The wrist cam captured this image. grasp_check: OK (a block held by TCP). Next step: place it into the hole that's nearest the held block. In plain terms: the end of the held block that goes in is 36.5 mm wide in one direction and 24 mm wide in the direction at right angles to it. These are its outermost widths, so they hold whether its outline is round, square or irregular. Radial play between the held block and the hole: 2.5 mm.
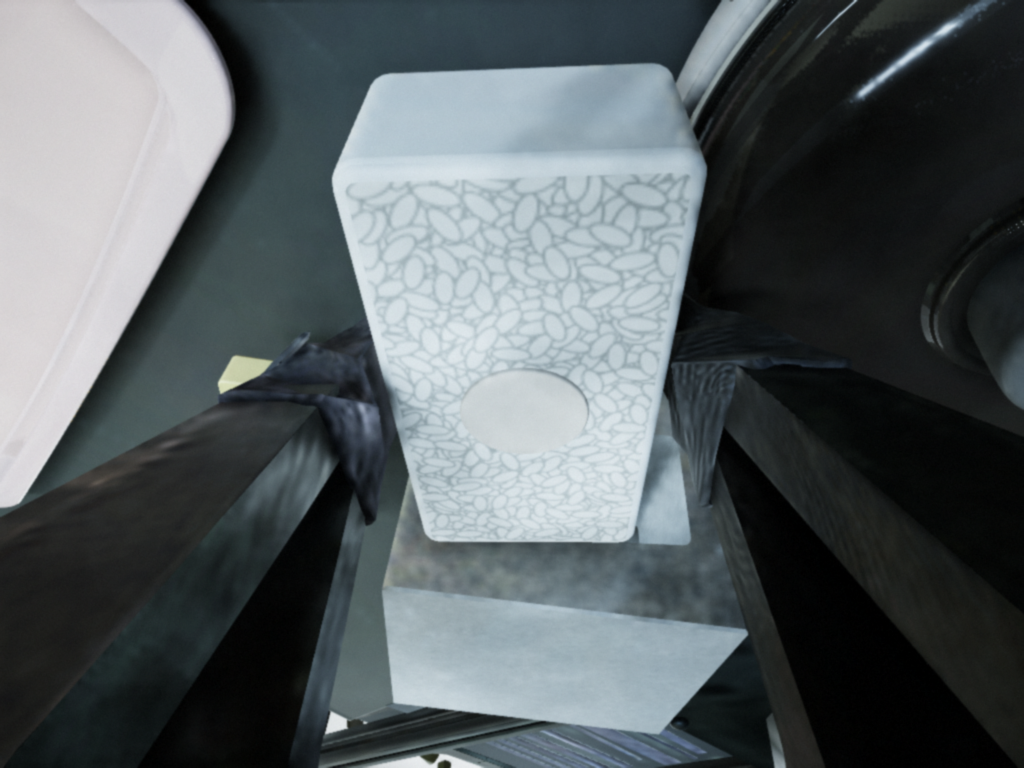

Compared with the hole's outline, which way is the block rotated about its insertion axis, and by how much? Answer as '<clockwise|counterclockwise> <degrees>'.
counterclockwise 3
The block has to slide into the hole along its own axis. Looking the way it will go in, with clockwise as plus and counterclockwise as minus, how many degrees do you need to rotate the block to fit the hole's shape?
+3°
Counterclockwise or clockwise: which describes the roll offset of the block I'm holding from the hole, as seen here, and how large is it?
Counterclockwise, 3°.
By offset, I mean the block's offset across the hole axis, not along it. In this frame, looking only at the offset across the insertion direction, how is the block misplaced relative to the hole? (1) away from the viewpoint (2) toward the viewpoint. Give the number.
2
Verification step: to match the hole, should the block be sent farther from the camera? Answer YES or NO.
YES
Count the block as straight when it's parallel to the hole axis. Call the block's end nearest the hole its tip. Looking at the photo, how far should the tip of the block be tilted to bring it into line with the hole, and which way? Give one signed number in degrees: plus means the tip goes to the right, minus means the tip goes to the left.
-8°
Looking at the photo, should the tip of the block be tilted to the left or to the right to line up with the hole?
To the left.
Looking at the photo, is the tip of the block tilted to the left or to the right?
To the right.
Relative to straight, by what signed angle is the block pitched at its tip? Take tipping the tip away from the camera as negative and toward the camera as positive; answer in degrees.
-3°
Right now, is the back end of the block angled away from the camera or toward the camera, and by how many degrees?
Toward the camera, 3 degrees
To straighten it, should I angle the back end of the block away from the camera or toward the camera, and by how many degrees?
Away from the camera, 3 degrees
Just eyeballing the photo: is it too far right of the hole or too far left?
It's too far left.
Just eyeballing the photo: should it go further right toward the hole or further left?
It should go further right.
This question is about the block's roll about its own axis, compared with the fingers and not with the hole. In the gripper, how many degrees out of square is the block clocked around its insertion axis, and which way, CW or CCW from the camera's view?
2° CW
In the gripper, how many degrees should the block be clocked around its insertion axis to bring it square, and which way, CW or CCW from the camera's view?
2° CCW
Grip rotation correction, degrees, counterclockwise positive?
+2°
